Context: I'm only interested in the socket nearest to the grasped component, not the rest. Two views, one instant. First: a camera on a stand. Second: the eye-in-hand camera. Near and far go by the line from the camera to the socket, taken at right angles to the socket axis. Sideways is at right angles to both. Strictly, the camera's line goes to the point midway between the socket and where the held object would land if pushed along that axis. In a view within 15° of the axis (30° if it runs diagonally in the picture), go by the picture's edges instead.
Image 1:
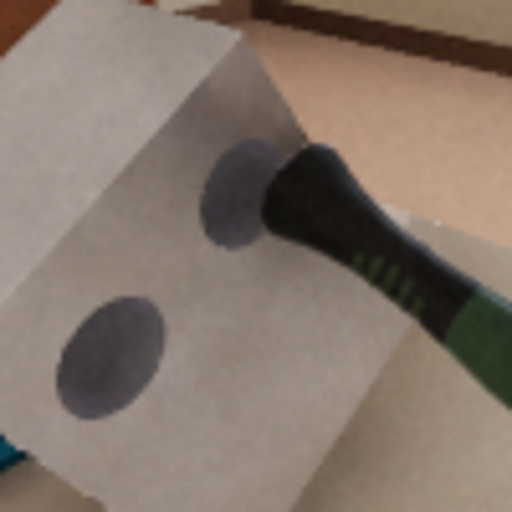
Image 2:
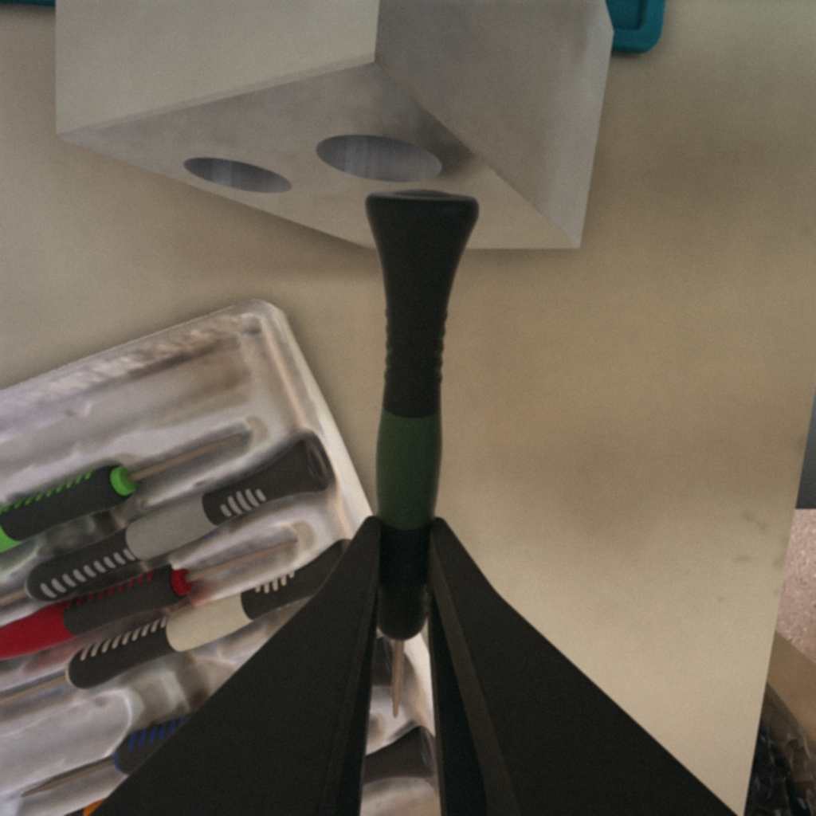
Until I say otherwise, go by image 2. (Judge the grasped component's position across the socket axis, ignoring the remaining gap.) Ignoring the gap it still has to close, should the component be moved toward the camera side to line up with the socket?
No

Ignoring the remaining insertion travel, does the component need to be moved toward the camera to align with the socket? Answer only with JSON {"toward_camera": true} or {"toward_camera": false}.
{"toward_camera": false}

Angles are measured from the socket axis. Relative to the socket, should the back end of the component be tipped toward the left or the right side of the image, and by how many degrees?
Toward the left side, 4 degrees

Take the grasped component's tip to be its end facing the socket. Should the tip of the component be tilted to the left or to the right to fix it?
The tip should be tilted to the right.

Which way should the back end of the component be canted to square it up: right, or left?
It should be canted left.

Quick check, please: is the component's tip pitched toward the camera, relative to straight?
Yes

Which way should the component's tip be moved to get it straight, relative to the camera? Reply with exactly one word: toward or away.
away

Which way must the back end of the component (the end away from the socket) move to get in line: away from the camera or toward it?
Toward it

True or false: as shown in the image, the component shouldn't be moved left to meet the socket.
False
